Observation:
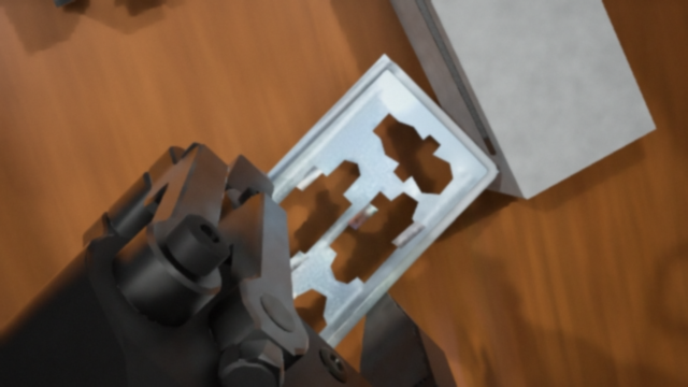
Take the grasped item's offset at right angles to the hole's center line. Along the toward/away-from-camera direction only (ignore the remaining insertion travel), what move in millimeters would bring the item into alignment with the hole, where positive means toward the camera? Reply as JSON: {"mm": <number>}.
{"mm": -2.2}
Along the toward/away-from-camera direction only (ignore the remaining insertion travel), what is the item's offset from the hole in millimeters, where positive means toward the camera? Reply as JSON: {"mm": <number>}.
{"mm": 2.2}
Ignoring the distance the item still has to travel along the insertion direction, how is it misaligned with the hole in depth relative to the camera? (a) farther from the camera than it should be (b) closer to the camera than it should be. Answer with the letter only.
b
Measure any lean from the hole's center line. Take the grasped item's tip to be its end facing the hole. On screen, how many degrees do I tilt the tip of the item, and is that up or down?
18°, down
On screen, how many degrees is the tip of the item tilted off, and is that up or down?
18°, up
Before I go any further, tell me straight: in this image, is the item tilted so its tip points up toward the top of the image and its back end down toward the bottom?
Yes
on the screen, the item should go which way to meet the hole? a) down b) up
b
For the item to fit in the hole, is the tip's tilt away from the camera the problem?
Yes
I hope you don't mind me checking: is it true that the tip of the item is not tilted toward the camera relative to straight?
Yes
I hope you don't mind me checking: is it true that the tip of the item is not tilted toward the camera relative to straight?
Yes
